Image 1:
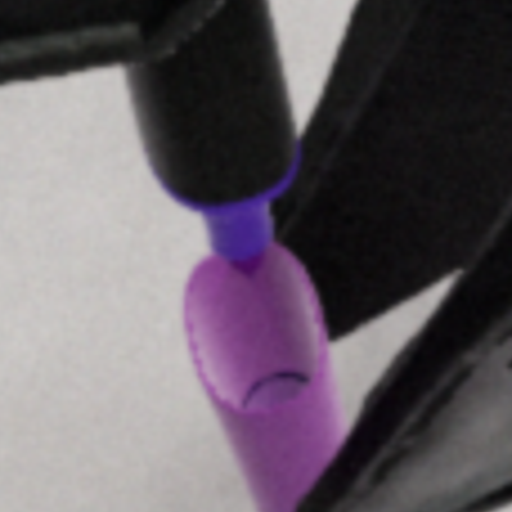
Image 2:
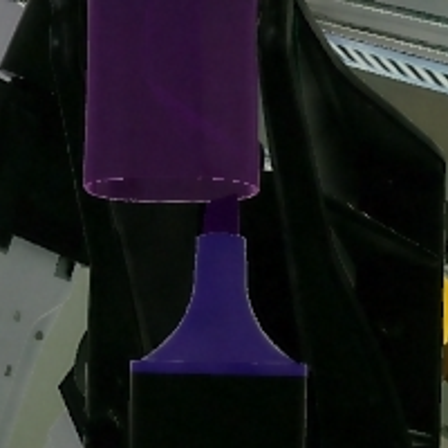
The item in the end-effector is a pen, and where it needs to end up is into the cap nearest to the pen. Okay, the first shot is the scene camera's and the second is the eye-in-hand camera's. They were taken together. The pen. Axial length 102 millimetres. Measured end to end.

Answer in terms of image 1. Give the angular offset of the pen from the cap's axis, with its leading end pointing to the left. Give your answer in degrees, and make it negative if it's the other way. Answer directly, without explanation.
+3
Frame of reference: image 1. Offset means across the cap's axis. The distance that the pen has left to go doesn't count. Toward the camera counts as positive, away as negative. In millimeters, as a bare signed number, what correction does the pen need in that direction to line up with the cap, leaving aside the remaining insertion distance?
7.8
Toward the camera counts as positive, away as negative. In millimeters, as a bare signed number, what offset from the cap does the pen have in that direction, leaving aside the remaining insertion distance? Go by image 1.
-7.8
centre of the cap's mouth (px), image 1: (253,322)
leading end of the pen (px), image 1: (248,270)
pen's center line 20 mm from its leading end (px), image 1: (223,161)
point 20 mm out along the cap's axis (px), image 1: (217,214)
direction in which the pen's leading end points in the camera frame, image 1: [0.10, 0.68, 0.72]
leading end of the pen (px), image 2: (223,193)
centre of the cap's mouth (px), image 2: (171,190)
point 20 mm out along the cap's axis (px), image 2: (169,320)
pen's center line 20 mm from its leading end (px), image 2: (220,324)
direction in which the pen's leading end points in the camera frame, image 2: [0.02, -1.00, -0.04]
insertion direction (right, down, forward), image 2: [0.01, -1.00, 0.01]
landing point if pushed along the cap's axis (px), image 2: (223,192)
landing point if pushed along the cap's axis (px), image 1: (248,271)
